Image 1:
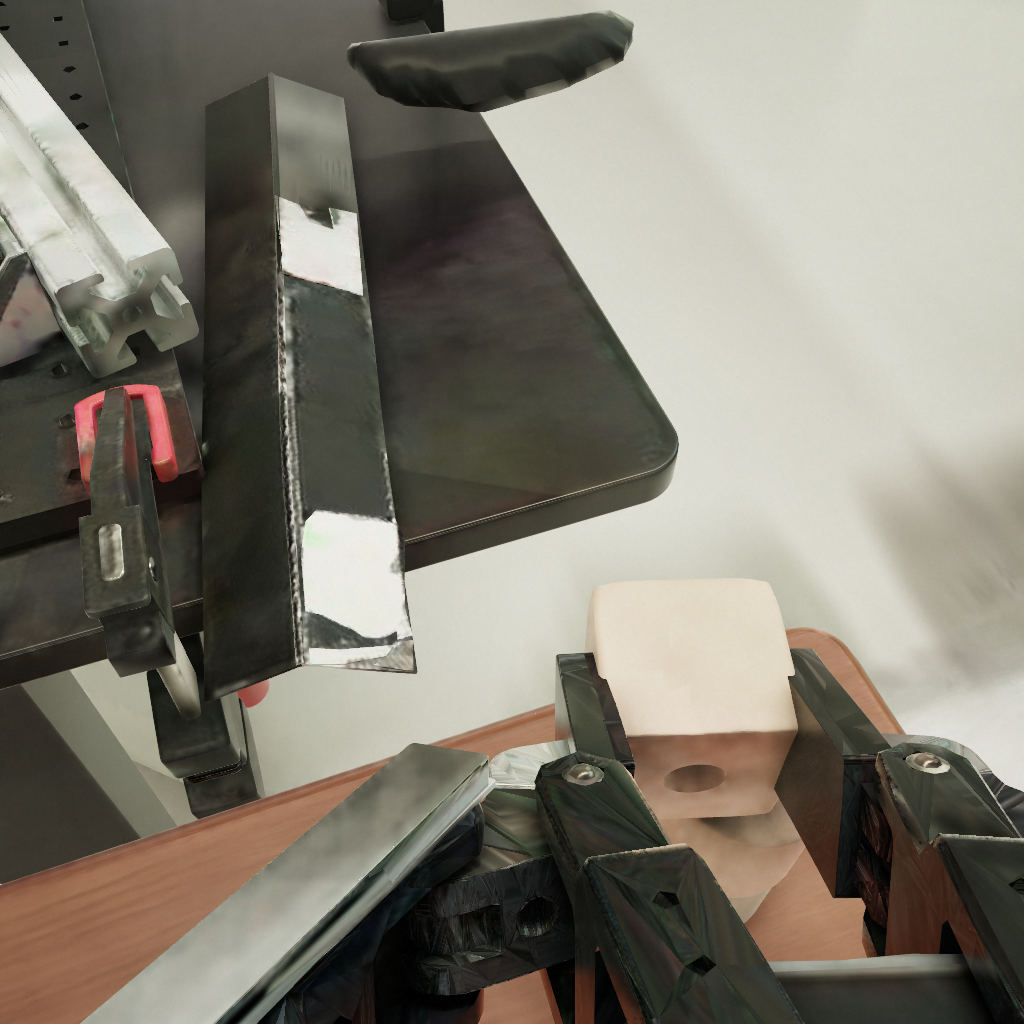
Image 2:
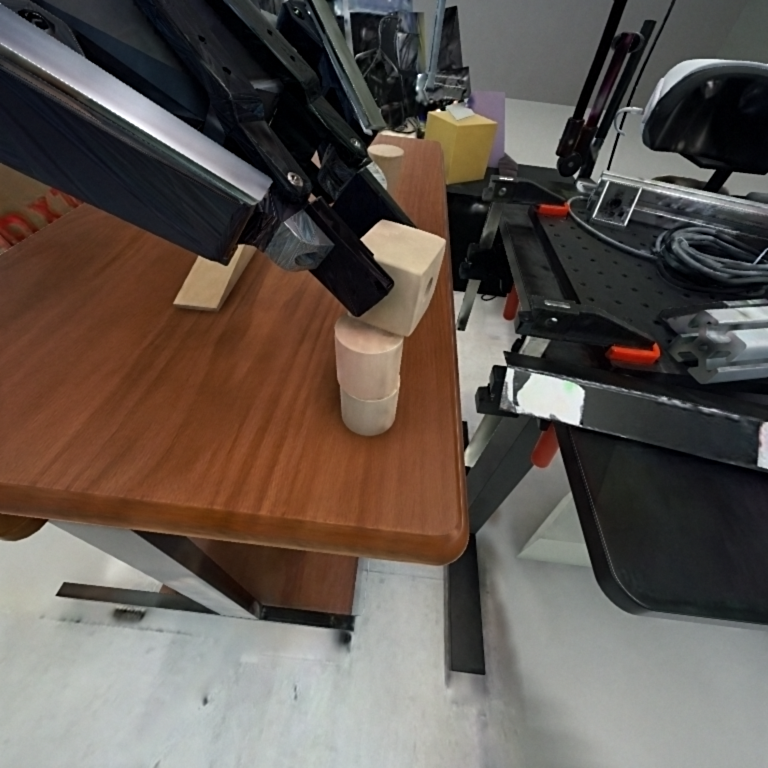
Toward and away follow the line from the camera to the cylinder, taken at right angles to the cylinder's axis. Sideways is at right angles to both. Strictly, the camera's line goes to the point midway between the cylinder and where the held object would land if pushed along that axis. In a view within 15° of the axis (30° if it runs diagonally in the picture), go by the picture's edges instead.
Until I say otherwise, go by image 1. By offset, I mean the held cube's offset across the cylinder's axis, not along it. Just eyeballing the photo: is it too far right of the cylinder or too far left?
It's too far left.
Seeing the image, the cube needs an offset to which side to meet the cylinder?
The right
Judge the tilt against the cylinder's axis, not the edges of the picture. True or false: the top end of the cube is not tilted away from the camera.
False
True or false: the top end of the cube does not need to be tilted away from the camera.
True
